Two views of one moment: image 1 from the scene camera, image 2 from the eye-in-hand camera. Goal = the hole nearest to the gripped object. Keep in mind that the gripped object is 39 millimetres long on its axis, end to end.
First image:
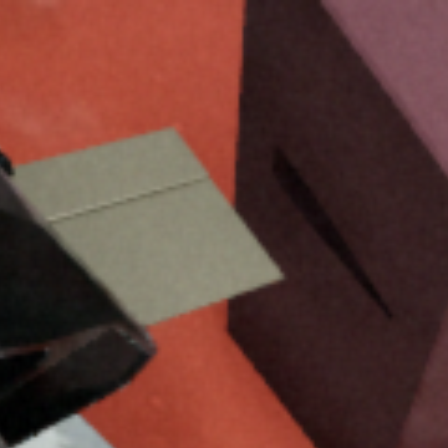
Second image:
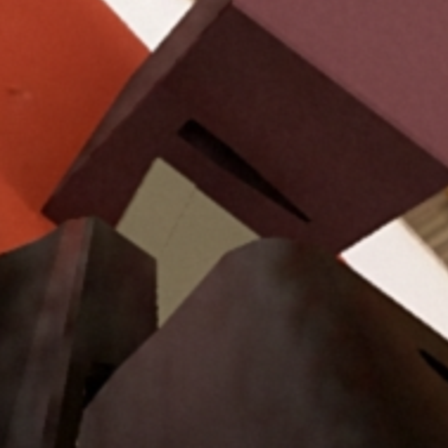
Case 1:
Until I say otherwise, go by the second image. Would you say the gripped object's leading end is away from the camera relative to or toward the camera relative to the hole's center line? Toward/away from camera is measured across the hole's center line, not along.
toward

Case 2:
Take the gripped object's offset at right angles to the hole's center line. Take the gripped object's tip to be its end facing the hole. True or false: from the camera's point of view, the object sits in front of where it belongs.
True

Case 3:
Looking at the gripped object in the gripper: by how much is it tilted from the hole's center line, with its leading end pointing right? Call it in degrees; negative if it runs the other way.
0
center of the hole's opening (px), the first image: (333, 239)
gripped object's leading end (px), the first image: (229, 204)
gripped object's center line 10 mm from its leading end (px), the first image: (145, 229)
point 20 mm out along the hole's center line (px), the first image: (183, 292)
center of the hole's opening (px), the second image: (246, 173)
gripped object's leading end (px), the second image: (214, 202)
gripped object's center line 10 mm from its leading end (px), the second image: (184, 264)
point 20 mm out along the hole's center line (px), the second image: (192, 289)
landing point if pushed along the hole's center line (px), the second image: (244, 139)
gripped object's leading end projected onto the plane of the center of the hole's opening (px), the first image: (319, 176)
